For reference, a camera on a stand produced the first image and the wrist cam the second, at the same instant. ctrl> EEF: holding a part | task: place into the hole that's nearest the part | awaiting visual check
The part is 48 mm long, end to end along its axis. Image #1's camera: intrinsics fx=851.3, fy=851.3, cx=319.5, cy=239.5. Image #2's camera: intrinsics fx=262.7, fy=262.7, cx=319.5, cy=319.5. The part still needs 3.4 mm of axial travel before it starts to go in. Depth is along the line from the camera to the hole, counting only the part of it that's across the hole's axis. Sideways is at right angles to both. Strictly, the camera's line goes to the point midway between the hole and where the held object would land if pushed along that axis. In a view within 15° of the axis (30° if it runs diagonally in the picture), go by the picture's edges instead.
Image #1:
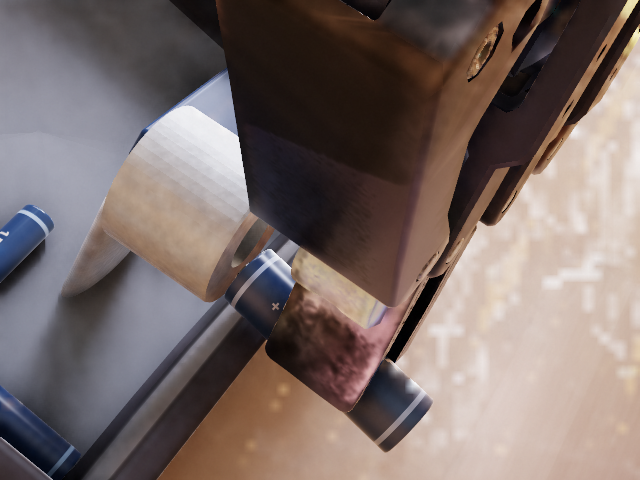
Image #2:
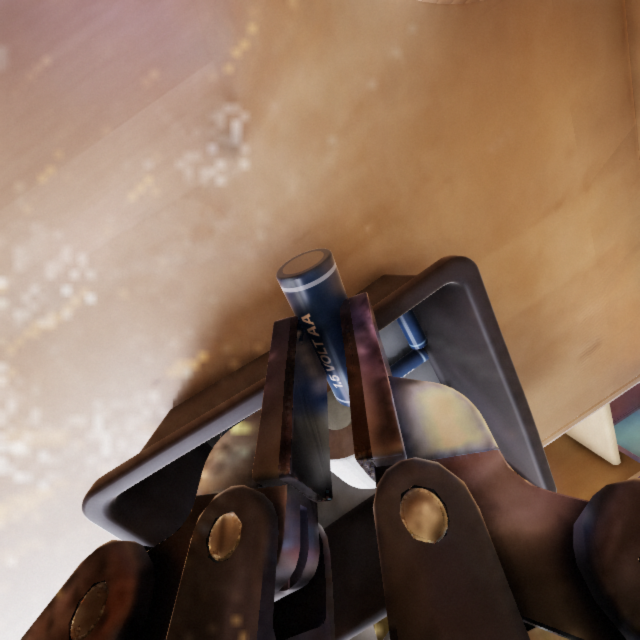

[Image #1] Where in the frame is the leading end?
(243,270)
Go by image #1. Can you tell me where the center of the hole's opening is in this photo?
(251,239)
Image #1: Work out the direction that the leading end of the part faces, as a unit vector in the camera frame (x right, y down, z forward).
[-0.73, -0.66, 0.18]
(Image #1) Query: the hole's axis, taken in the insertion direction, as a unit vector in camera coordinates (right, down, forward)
[-0.82, -0.55, 0.14]
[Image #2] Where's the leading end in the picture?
(356,390)
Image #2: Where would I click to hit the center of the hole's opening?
(338,406)
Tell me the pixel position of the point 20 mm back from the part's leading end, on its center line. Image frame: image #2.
(337,347)
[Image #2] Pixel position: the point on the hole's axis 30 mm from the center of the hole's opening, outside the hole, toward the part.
(293,354)
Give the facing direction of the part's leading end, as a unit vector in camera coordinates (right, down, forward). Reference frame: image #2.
[0.34, 0.77, 0.53]
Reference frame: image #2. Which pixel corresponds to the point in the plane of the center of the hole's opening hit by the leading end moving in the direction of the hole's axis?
(360,395)
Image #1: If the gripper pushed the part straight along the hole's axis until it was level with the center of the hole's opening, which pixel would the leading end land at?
(230,261)
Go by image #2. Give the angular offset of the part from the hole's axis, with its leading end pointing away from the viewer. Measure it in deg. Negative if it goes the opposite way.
-2
